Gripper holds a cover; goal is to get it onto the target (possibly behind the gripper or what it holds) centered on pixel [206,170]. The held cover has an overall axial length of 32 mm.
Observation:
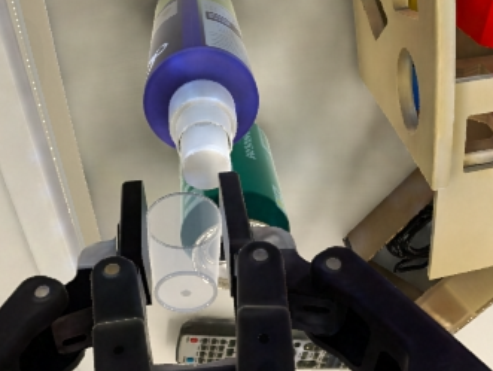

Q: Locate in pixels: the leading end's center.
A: [183, 220]

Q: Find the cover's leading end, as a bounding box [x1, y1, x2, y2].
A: [144, 191, 222, 248]

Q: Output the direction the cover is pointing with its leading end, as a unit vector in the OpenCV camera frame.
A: [-0.04, -0.68, 0.73]

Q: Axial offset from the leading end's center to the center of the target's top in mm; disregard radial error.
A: 17.4 mm

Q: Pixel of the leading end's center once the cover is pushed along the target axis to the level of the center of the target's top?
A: [183, 190]

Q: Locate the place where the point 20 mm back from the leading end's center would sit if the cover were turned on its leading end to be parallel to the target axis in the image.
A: [183, 261]

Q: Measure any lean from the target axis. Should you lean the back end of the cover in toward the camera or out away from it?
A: toward

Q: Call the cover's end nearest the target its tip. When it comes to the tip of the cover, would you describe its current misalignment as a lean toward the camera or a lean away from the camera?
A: Toward

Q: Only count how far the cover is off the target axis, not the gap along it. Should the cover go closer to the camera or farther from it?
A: Closer

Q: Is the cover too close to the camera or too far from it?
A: Too far

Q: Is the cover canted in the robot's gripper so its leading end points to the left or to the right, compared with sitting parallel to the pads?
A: right
